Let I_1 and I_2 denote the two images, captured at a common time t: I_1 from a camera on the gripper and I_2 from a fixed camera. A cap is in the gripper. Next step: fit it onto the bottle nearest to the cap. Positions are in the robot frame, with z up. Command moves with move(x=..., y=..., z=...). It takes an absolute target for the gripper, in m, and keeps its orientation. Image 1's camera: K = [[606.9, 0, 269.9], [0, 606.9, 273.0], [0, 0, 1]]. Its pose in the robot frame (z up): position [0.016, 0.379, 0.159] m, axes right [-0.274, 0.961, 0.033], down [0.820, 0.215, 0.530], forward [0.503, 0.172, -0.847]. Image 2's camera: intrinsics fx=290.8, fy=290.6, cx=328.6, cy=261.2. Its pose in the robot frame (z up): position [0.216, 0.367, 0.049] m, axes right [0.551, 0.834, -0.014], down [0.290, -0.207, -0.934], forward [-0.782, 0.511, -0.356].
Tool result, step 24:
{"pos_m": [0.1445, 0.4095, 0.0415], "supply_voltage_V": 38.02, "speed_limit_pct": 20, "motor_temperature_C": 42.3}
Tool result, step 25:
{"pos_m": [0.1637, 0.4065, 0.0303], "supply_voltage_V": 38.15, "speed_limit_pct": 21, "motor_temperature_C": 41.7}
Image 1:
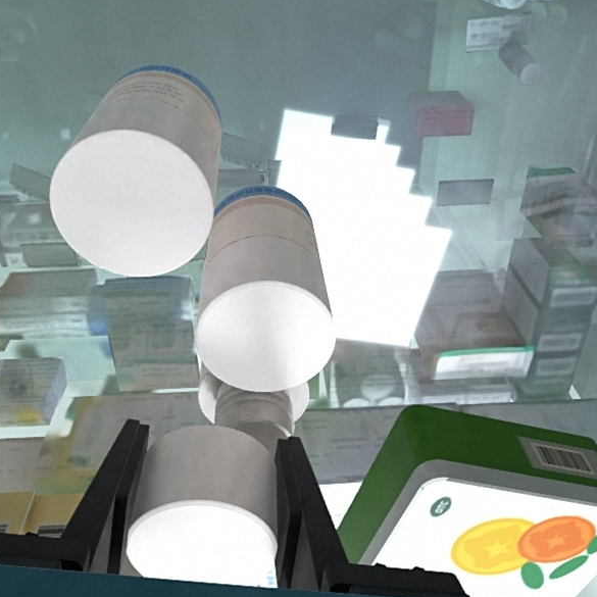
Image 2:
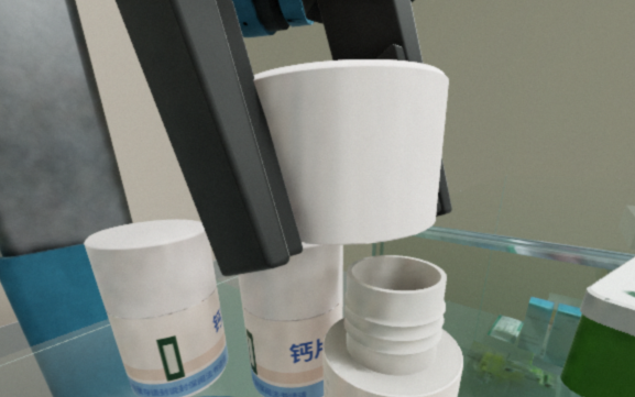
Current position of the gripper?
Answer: [0.1637, 0.4065, 0.0303]
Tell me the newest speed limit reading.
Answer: 21%
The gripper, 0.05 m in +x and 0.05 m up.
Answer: move(x=0.2137, y=0.4065, z=0.0803)
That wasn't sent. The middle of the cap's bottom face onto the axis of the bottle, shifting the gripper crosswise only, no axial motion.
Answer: move(x=0.1670, y=0.4215, z=0.0303)
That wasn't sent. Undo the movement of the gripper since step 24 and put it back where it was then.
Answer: move(x=0.1445, y=0.4095, z=0.0415)
